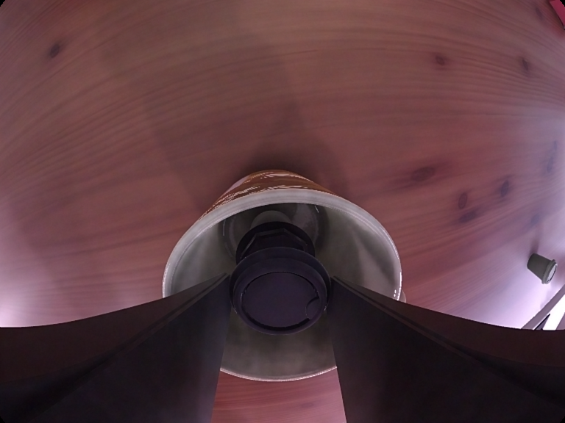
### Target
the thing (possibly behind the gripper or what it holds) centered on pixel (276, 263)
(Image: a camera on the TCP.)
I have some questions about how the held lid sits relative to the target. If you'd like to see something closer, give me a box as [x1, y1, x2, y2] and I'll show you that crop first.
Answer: [200, 220, 350, 370]
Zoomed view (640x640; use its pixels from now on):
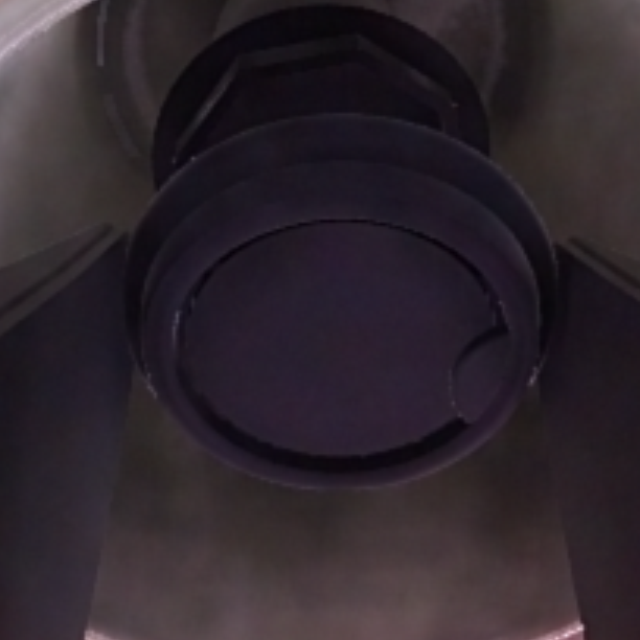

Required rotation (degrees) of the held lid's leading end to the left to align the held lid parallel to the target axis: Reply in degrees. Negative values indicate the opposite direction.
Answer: 4

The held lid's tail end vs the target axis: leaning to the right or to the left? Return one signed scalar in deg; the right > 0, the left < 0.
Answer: -4
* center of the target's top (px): (324, 184)
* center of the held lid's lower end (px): (340, 305)
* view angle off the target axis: 31°
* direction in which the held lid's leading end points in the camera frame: [-0.03, -0.31, 0.95]
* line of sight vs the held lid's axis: 37°
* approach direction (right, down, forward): [-0.09, -0.31, 0.95]
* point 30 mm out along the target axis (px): (352, 381)
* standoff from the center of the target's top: 20.8 mm
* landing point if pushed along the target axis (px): (322, 181)
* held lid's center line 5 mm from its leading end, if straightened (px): (345, 342)
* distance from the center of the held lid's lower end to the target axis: 0.5 mm
